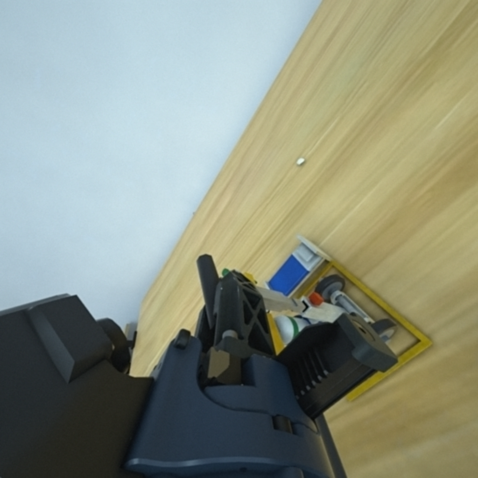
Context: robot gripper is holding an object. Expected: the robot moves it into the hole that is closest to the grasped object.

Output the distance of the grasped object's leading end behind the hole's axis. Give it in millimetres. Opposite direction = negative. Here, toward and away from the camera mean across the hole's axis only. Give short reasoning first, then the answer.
Leading end at [301, 306], hole at [302, 306]
Gap along the axis ≈ 13.1 mm
Pushed straight in, it lands at [309, 308]
Its miss has a component of 7.1 px toward the viewer
Scale that way ≈ 0.88 px/mm
Offset = 7.1 / 0.88 = 8.1 mm
Answer: -8.1
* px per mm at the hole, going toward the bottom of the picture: 1.0
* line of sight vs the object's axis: 34 deg
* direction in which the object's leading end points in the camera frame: [0.78, 0.33, 0.52]
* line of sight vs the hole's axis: 34 deg
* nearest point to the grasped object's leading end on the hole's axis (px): [295, 304]
